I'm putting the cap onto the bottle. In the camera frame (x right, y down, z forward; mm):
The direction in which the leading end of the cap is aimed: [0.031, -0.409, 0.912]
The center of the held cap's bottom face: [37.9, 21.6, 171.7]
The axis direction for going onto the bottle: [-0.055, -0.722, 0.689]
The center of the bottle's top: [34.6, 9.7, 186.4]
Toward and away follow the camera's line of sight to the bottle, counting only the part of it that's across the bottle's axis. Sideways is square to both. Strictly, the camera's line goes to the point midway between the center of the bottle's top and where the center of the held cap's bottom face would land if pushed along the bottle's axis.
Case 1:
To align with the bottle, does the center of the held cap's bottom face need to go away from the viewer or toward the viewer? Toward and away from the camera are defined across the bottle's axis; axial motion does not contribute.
away

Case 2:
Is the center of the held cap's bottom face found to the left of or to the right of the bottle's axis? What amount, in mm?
2.8 mm right

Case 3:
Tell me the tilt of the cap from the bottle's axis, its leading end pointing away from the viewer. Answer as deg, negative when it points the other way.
23
